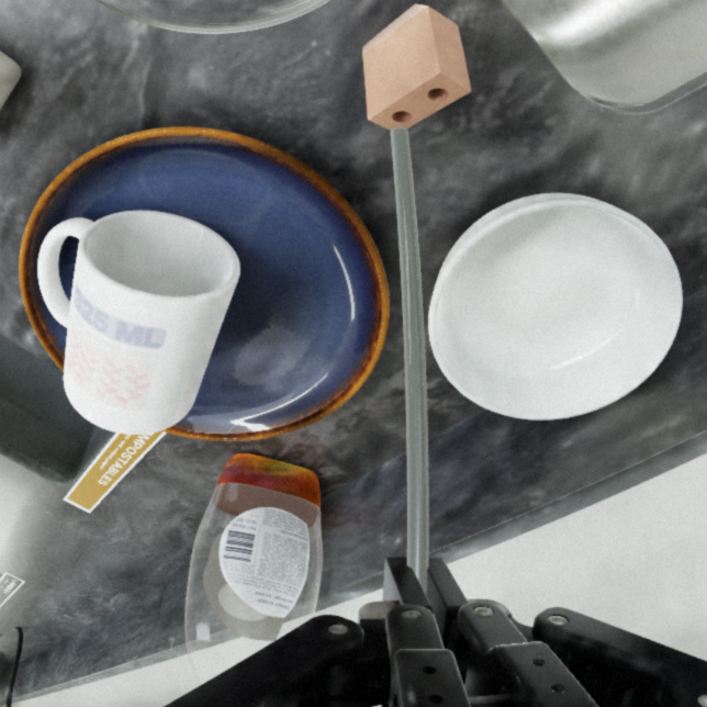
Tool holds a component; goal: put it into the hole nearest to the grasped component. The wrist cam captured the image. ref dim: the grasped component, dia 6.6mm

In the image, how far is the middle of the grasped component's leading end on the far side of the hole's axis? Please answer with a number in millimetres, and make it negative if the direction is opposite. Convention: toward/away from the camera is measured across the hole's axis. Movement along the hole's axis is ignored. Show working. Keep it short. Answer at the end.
Leading end at [399, 132], hole at [402, 116]
Gap along the axis ≈ 3.2 mm
Pushed straight in, it lands at [398, 125]
Its miss has a component of 8.9 px away from the camera
Scale that way ≈ 1.5 px/mm
Offset = 8.9 / 1.5 = 5.9 mm
=> 5.9

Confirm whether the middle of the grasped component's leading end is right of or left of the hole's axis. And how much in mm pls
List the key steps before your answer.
Leading end at [399, 132], hole at [402, 116]
Gap along the axis ≈ 3.2 mm
Pushed straight in, it lands at [398, 125]
Its miss has a component of 4.3 px left
Scale that way ≈ 2.69 px/mm
Offset = 4.3 / 2.69 = 1.6 mm
=> Left, 1.6 mm

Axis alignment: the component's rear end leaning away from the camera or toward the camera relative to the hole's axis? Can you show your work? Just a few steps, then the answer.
If it were straight, the component would be seen about 54° from end-on
It's seen about 49° from end-on
Its rear end leans 54 - 49 = 5° toward the camera, so its leading end points away from the camera
=> Toward

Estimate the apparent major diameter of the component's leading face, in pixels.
18 px

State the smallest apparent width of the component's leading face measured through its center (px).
11 px

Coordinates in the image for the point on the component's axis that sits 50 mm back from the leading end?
[408, 241]

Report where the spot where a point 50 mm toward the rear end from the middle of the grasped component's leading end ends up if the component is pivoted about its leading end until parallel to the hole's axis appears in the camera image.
[408, 246]
